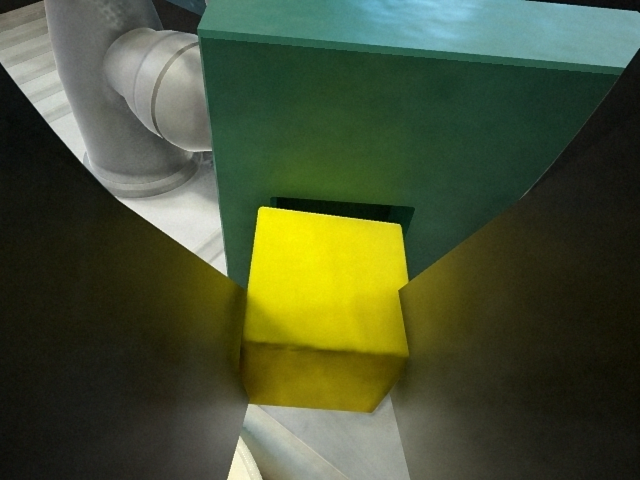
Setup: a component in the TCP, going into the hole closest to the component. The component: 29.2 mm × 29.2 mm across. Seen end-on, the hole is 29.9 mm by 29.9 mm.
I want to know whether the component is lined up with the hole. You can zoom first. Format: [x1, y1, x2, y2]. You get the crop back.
[160, 30, 530, 400]
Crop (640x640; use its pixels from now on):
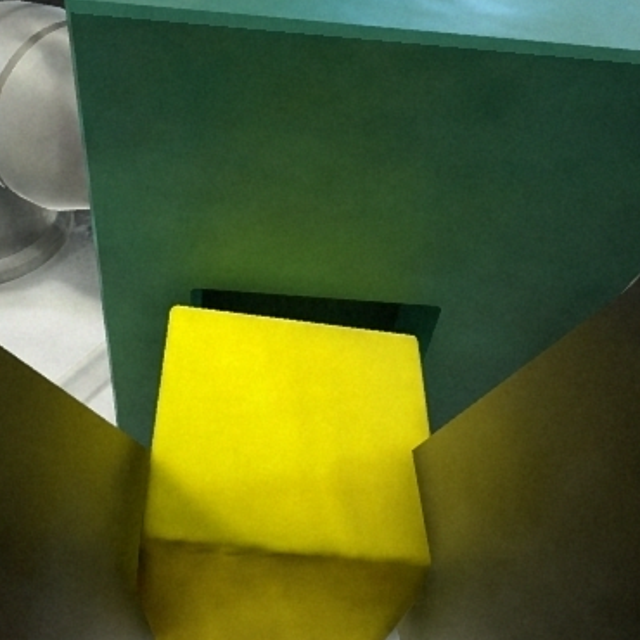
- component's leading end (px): (276, 392)
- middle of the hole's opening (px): (303, 377)
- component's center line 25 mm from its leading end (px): (272, 573)
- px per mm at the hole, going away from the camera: 4.8
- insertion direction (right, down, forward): [0.02, -0.76, 0.65]
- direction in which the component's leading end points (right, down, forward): [0.01, -0.78, 0.63]
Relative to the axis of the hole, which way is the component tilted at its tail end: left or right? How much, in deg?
0°
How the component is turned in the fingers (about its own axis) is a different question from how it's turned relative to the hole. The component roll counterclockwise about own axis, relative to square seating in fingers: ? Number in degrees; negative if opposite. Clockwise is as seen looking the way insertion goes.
-10
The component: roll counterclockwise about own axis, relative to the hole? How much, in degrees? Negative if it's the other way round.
-5
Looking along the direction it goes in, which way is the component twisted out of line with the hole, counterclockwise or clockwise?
It's twisted 5° clockwise out of line.
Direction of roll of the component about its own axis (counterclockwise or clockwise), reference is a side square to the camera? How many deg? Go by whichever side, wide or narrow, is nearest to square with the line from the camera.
clockwise, 9°
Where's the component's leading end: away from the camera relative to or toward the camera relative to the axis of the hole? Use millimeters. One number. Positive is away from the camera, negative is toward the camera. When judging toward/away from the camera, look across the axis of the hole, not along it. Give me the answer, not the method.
-0.1
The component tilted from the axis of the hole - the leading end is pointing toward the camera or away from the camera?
toward
